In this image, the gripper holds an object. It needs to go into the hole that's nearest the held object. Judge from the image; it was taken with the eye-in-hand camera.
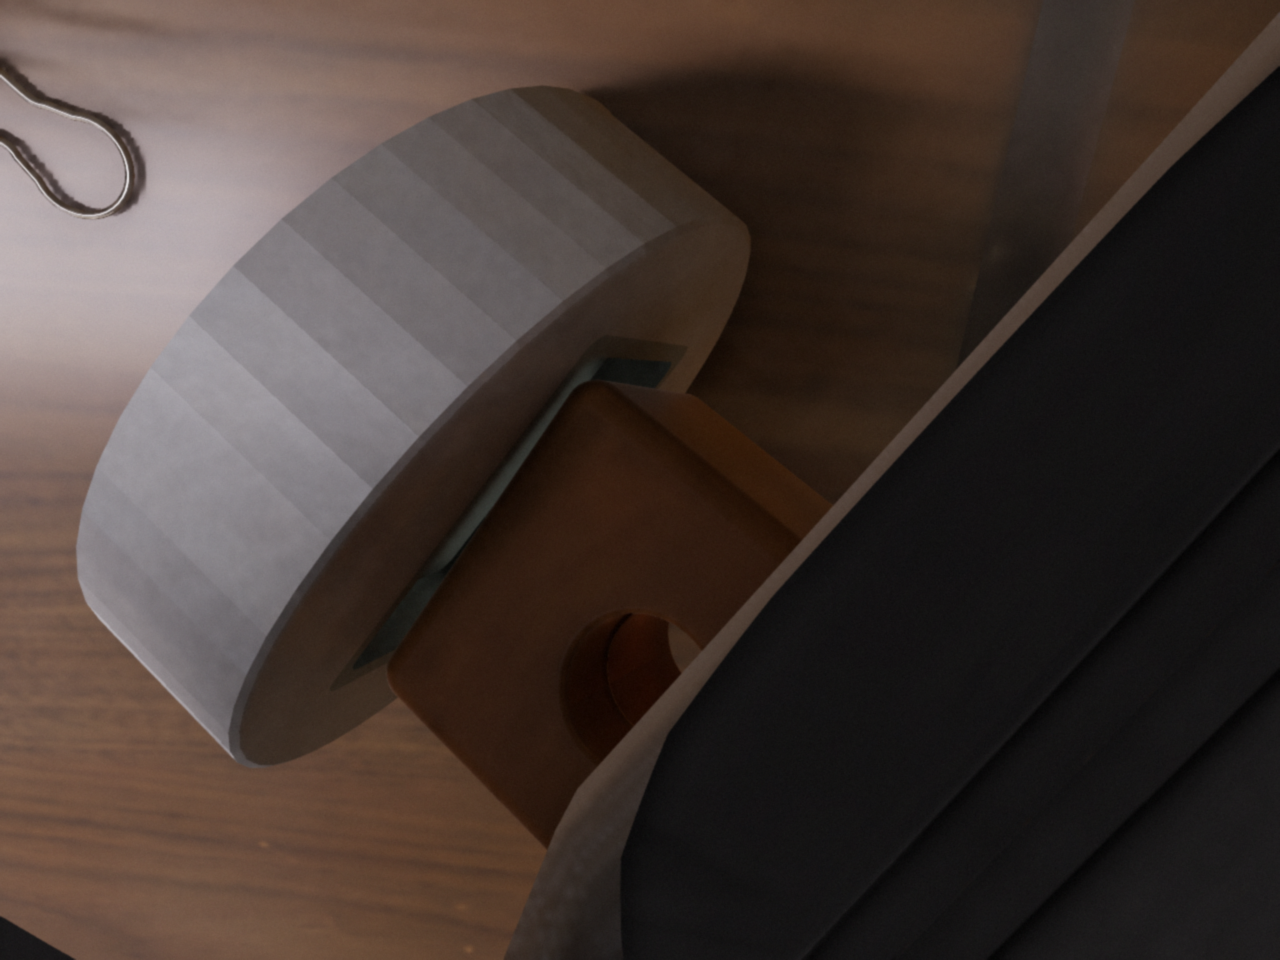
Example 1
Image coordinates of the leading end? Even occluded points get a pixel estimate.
[539, 519]

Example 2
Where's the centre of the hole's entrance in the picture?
[525, 504]

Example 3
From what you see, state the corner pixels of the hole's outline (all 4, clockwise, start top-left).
[588, 356], [675, 362], [482, 604], [345, 675]

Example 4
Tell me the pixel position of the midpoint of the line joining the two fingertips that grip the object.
[814, 734]

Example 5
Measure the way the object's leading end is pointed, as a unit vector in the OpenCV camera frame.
[-0.73, -0.62, 0.27]

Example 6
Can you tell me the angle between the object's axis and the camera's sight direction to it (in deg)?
71 degrees

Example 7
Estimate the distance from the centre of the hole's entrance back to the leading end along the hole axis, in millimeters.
4.3 mm

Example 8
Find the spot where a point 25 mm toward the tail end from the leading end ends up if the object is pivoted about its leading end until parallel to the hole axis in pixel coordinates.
[661, 631]

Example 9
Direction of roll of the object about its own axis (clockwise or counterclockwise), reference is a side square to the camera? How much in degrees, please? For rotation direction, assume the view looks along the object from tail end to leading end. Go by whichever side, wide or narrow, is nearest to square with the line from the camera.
counterclockwise, 21 degrees

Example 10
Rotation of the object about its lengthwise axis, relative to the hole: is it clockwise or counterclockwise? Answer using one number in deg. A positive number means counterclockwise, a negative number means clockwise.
0

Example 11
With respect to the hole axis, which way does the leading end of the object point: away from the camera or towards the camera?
away

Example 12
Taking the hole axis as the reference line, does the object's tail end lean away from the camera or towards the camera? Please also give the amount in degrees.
towards, 7 degrees

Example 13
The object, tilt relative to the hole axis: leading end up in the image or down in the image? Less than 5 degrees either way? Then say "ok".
ok

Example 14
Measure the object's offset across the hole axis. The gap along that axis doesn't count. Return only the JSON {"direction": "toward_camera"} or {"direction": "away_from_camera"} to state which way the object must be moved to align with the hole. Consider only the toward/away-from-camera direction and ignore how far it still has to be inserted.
{"direction": "away_from_camera"}

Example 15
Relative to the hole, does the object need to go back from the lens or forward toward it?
Back from the lens, 4.8 mm.

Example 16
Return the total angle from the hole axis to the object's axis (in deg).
7 degrees
